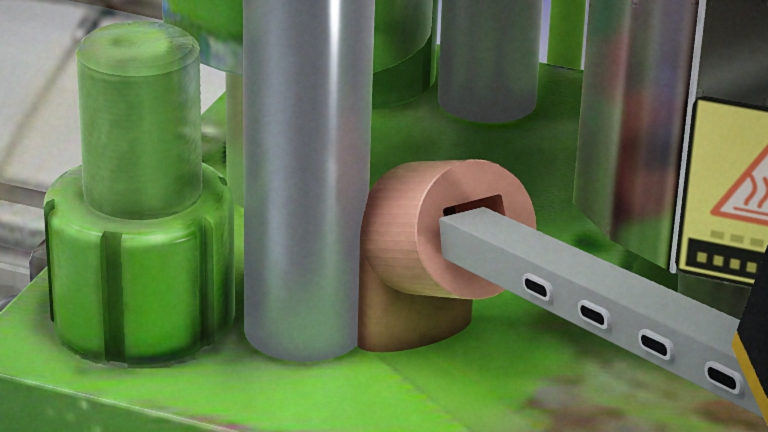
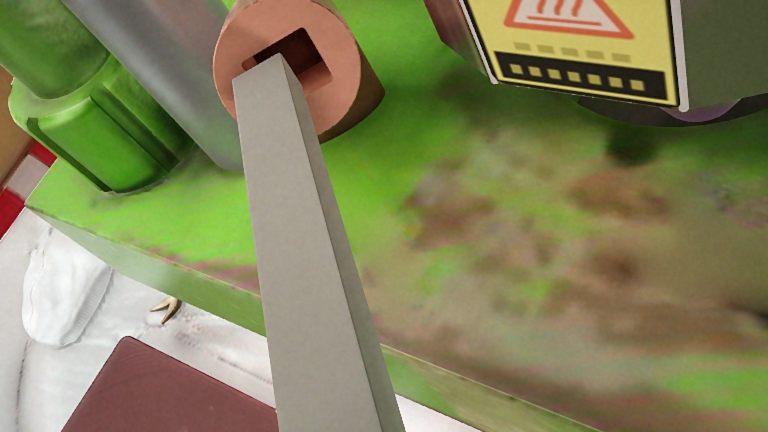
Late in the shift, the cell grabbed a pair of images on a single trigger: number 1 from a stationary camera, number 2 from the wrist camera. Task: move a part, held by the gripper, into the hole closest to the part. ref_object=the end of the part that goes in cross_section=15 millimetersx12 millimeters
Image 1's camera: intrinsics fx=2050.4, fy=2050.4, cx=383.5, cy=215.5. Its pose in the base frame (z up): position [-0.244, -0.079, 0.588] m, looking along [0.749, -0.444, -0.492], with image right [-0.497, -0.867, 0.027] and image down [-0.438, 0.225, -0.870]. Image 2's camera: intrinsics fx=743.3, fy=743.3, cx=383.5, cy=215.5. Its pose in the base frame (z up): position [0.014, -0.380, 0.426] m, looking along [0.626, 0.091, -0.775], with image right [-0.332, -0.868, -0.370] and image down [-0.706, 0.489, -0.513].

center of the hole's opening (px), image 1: [477, 229]
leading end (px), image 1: [462, 231]
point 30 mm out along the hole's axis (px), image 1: [533, 230]
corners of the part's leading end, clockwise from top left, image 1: [437, 217], [484, 205], [487, 246], [441, 258]
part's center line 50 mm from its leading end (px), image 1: [560, 277]
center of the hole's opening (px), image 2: [288, 71]
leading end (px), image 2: [267, 82]
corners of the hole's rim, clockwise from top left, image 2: [239, 63], [303, 25], [335, 79], [273, 115]
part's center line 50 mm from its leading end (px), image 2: [289, 185]
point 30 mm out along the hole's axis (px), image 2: [290, 101]
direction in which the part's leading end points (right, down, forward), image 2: [-0.22, -0.58, 0.79]
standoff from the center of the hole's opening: 2.2 mm
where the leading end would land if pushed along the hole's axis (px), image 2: [267, 80]
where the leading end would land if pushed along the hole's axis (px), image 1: [458, 231]
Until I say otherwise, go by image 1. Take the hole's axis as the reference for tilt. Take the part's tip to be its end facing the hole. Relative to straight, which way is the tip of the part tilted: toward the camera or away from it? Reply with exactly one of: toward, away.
toward
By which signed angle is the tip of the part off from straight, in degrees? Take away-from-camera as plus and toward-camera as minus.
-2.1°
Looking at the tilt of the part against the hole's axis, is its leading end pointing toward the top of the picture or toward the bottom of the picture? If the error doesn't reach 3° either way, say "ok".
up
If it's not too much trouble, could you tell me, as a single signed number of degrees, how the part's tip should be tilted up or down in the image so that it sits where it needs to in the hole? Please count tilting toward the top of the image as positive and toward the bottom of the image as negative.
-12.9°
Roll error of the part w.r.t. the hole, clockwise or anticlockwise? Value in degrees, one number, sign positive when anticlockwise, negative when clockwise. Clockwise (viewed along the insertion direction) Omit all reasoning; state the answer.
-0.2
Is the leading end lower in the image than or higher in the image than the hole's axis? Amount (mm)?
lower, 0.8 mm
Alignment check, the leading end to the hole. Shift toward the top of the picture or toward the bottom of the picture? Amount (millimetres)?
up, 0.8 mm
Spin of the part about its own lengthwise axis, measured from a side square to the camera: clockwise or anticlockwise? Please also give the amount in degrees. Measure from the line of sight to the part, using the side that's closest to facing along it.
anticlockwise, 34.3°
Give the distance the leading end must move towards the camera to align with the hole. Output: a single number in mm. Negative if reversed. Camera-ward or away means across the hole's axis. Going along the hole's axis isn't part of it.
-6.0
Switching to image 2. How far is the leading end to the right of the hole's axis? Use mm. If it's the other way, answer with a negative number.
-5.7
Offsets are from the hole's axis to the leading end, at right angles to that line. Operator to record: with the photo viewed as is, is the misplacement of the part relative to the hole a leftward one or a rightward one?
Leftward
